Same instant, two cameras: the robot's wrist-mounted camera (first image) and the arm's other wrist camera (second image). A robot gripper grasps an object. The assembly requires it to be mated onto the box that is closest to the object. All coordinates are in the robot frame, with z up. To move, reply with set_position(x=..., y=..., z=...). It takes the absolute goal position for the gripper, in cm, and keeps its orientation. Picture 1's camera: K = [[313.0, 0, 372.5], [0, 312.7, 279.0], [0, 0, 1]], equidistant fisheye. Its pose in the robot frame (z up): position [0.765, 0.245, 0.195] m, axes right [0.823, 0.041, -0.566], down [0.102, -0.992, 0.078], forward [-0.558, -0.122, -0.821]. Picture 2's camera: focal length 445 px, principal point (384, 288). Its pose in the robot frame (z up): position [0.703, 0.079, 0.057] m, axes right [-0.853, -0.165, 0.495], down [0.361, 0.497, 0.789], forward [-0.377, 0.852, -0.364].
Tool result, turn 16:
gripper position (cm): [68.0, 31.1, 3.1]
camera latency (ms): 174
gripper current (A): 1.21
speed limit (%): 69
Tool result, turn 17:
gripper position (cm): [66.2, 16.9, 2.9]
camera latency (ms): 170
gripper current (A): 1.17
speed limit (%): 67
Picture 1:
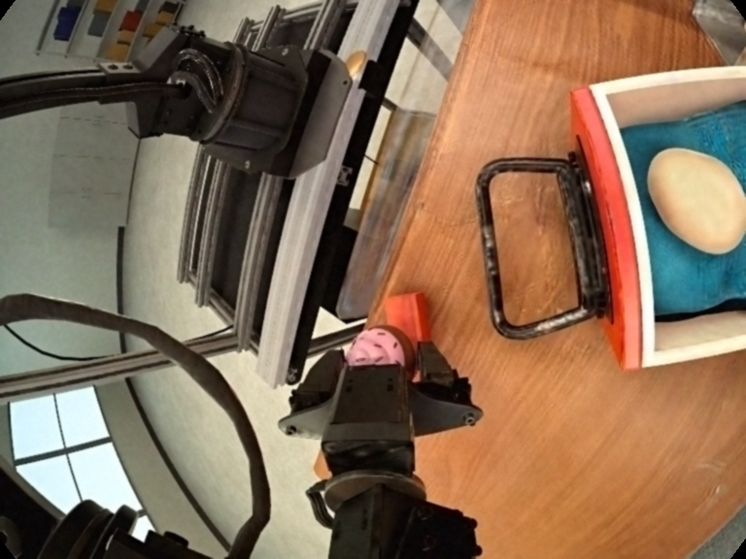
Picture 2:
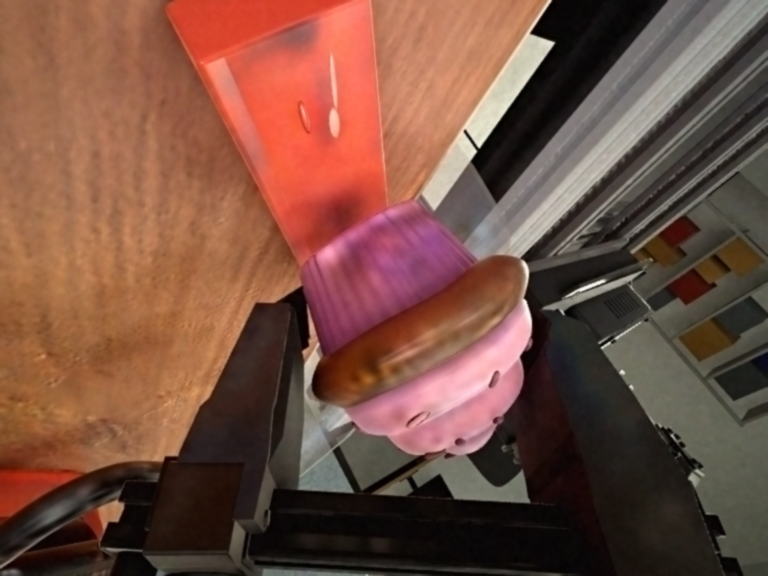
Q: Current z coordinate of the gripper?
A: 2.9
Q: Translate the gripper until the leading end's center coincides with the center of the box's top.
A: set_position(x=66.1, y=17.1, z=1.8)
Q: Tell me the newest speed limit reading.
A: 67%
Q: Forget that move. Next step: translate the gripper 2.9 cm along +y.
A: set_position(x=66.2, y=19.8, z=2.9)
